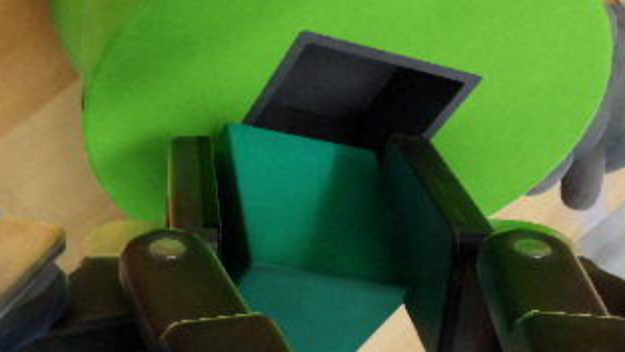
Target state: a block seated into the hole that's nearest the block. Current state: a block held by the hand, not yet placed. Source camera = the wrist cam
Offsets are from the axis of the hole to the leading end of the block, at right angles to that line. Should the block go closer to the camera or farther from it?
Closer

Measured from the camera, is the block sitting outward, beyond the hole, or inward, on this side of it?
Outward

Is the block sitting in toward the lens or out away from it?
out

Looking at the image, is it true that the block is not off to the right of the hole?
Yes

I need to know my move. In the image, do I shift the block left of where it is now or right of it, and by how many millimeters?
Right of it, 15.8 mm

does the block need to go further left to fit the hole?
no

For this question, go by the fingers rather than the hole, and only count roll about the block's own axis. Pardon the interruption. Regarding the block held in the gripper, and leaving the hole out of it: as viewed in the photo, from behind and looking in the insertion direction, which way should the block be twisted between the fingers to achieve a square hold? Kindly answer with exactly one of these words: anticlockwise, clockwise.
anticlockwise

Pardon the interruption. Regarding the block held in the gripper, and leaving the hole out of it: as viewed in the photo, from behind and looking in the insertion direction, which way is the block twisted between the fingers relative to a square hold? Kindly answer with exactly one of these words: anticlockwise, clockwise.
clockwise
